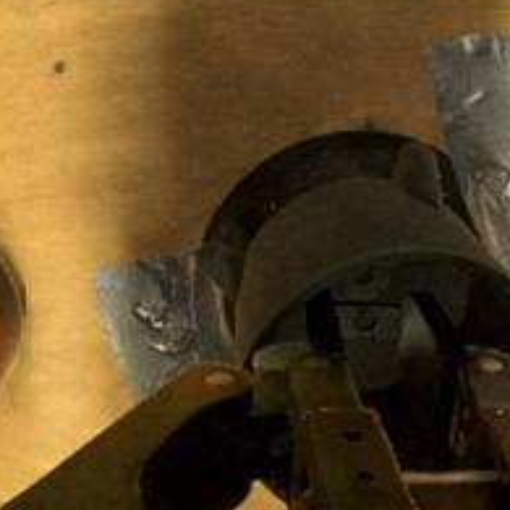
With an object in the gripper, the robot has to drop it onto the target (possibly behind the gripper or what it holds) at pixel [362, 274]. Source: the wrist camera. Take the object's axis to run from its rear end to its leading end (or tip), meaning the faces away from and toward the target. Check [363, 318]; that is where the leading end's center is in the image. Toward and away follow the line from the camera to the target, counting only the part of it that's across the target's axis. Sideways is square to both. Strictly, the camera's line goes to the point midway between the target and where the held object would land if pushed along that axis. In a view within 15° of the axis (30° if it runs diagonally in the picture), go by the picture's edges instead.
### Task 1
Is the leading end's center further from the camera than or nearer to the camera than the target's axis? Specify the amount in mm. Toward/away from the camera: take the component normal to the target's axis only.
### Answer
nearer, 3.2 mm
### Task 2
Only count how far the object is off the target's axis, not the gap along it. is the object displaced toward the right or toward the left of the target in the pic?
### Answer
toward the left
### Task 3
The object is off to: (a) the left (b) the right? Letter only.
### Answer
a
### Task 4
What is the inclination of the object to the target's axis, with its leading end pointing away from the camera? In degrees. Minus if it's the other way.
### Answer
-1
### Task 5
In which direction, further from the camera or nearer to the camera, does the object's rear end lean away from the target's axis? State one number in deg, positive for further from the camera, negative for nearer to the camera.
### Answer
+1
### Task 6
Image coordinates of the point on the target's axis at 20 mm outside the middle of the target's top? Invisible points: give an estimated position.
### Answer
[374, 301]
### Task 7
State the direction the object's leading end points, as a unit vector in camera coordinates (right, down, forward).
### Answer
[0.01, -0.48, 0.88]
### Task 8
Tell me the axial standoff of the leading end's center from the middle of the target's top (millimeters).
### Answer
33.5 mm
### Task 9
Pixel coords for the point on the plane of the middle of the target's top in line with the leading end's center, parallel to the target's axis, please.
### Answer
[345, 271]
